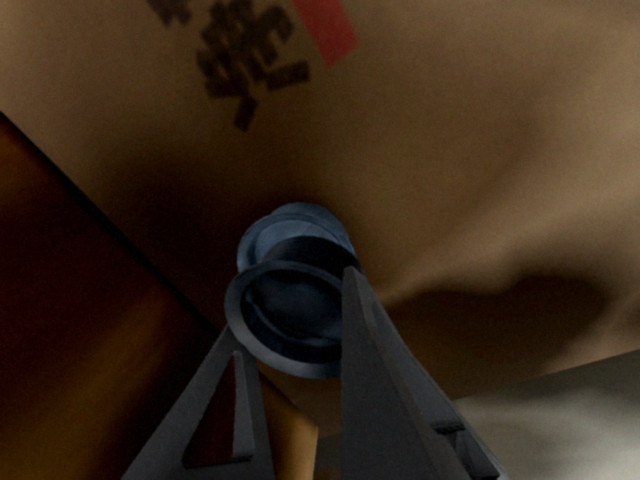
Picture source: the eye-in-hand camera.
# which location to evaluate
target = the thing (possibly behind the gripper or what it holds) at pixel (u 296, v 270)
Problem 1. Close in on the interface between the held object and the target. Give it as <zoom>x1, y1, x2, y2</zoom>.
<zoom>220, 150, 470, 400</zoom>
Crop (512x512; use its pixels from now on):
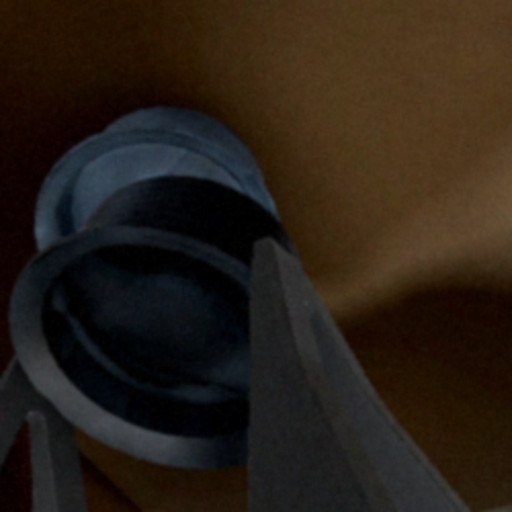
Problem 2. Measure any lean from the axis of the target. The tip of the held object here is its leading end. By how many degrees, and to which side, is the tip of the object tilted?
7° to the right
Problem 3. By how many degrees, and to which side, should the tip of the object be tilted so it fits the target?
7° to the left
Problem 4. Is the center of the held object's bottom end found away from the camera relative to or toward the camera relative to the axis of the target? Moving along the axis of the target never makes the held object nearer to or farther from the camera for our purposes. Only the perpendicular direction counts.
Away
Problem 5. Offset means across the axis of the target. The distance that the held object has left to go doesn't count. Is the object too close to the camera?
No.
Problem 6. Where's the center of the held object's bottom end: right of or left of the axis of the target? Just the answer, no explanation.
Right
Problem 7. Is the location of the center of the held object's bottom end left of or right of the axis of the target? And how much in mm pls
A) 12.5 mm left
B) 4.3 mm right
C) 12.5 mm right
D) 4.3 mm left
C
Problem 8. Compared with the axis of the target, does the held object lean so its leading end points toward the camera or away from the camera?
Toward
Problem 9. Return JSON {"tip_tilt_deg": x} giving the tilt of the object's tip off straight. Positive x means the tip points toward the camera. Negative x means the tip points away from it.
{"tip_tilt_deg": 5}
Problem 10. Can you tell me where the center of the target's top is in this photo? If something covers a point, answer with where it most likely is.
(156, 245)
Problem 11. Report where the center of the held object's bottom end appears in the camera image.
(192, 272)
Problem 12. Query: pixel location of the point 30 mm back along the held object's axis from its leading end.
(162, 346)
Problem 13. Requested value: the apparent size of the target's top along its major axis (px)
250 px
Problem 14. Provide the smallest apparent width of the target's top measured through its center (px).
210 px
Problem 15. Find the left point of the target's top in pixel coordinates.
(33, 213)
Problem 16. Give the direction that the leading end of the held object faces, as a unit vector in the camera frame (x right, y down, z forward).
[0.22, -0.46, 0.86]
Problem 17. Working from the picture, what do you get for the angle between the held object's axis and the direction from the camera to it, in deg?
41°
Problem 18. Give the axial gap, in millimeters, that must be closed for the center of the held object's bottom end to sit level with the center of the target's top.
5.2 mm
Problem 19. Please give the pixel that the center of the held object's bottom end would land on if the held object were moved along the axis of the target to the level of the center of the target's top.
(194, 262)
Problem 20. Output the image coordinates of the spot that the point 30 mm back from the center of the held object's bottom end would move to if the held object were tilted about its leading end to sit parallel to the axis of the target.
(177, 343)
